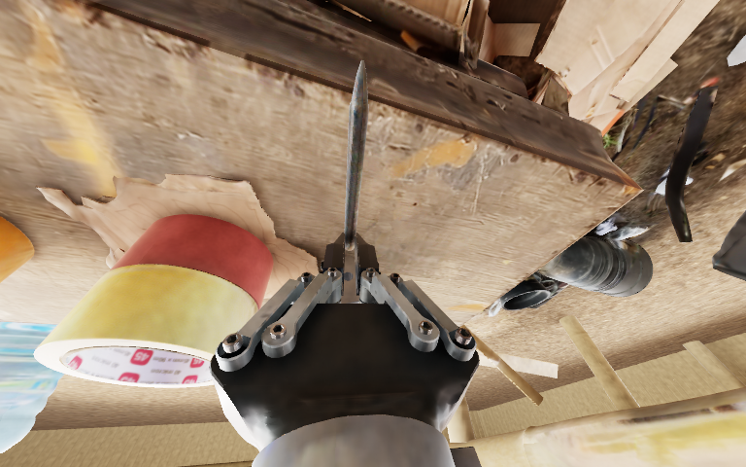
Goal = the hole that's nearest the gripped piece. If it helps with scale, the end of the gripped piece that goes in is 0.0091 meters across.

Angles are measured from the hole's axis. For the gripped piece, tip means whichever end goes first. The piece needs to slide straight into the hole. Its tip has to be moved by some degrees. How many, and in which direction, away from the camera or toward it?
8 degrees, toward the camera.
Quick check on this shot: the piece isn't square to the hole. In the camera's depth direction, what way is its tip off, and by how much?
Away from the camera, 8°
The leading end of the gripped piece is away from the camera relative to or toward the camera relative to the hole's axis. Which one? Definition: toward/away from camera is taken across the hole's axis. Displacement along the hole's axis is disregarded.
away
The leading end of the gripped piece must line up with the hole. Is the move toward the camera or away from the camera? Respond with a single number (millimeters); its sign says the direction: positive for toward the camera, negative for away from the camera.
5.4
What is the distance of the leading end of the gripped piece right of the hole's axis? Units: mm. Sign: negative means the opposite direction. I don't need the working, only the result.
-1.0
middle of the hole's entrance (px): [347, 276]
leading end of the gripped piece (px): [349, 247]
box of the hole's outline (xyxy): [342, 272, 353, 280]
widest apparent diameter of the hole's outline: 11 px
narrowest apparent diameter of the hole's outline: 9 px
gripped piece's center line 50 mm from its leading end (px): [352, 205]
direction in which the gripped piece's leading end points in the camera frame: [-0.12, 0.61, 0.79]
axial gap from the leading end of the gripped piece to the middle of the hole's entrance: 35.3 mm
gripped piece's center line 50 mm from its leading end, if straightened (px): [352, 199]
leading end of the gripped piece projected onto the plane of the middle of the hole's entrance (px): [347, 271]
